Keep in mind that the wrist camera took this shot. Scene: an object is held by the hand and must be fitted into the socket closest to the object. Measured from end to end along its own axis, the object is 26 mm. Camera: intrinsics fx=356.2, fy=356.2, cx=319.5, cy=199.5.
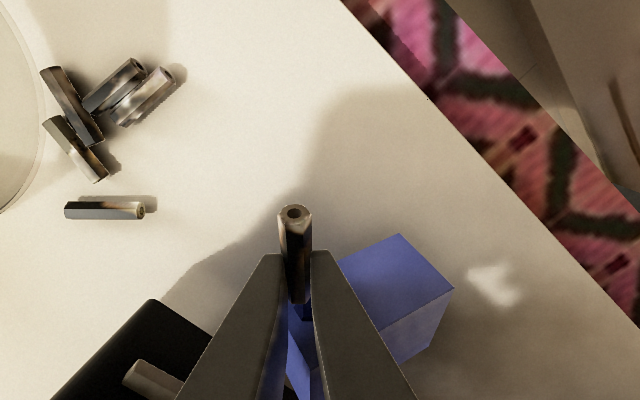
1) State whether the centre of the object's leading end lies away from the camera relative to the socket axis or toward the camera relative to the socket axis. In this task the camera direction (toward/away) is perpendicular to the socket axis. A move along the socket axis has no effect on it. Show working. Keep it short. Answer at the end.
Leading end at x=298, y=294, socket at x=311, y=307
Gap along the axis ≈ 2.7 mm
Pushed straight in, it lands at x=299, y=301
Its miss has a component of 6.4 px away from the camera
Scale that way ≈ 3.74 px/mm
Offset = 6.4 / 3.74 = 1.7 mm
Answer: away
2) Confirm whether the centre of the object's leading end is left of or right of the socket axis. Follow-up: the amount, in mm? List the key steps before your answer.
Leading end at x=298, y=294, socket at x=311, y=307
Gap along the axis ≈ 2.7 mm
Pushed straight in, it lands at x=299, y=301
Its miss has a component of 12.0 px left
Scale that way ≈ 4.25 px/mm
Offset = 12.0 / 4.25 = 2.8 mm
Answer: left, 2.8 mm
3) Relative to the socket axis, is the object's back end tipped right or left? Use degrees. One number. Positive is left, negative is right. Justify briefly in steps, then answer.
Leading end at x=298, y=294
20 mm back along its center line: x=295, y=235
If it were straight, that would be at x=296, y=235
The difference has a component of 0.9 px left
At about 5.14 px/mm, that's 0.9 / 5.14 = 0.2 mm
Its back end leans asin(0.2 / 20) = 1° that way, so its leading end points right
Answer: 1
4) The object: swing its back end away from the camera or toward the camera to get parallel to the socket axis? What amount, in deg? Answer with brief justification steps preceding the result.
If it were straight, the object would be seen about 34° from end-on
It's seen about 34° from end-on
Its back end leans 34 - 34 = 0°
Answer: 0°
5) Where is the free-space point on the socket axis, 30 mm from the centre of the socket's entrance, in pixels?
x=311, y=214
